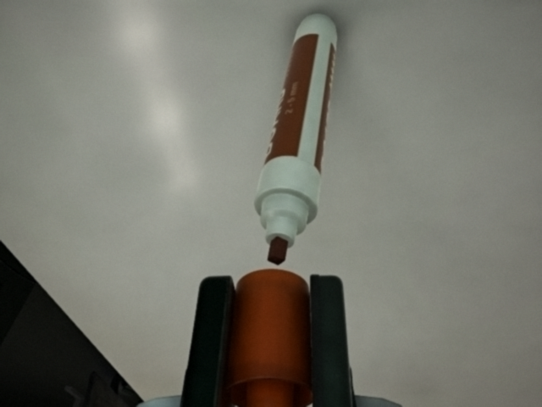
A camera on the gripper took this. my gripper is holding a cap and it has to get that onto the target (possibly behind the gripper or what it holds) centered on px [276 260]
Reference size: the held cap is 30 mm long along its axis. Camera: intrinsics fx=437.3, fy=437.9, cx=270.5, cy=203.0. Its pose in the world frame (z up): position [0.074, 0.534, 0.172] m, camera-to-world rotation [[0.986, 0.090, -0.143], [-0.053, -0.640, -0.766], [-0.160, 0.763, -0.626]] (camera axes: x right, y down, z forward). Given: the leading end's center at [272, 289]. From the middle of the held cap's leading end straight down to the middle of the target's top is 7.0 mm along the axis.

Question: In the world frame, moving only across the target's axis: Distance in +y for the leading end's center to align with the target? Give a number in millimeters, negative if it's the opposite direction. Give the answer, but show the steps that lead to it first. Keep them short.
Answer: Move right ≈ -0.4 mm, along [0.99, -0.14, 0.00]
Move away from the camera ≈ -1.9 mm, along [-0.14, -0.99, 0.00]
y: -0.4 × -0.14 + -1.9 × -0.99 = 1.9 mm
=> 1.9
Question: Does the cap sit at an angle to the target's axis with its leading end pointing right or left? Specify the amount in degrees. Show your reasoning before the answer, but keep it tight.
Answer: Leading end at [272, 289]
20 mm back along its center line: [270, 369]
If it were straight, that would be at [258, 370]
The difference has a component of 12.1 px right
At about 4.6 px/mm, that's 12.1 / 4.6 = 2.6 mm
Its back end leans asin(2.6 / 20) = 7° that way, so its leading end points left
=> left, 7°
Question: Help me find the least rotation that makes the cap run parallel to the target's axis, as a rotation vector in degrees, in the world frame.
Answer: [3, -8, 0]
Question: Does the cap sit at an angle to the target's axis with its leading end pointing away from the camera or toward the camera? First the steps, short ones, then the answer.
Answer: If it were straight, the cap would be seen about 62° from end-on
It's seen about 58° from end-on
Its back end leans 62 - 58 = 4° toward the camera, so its leading end points away from the camera
=> away
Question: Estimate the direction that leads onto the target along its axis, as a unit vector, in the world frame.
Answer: [0.00, 0.00, -1.00]
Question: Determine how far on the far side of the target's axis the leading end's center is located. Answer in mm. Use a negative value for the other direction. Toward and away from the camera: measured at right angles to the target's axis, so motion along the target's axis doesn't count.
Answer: 1.9
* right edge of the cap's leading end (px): [309, 291]
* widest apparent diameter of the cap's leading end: 74 px
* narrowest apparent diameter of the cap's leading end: 40 px
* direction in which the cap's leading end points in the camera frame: [0.02, -0.73, 0.68]
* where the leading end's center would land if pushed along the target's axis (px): [276, 265]
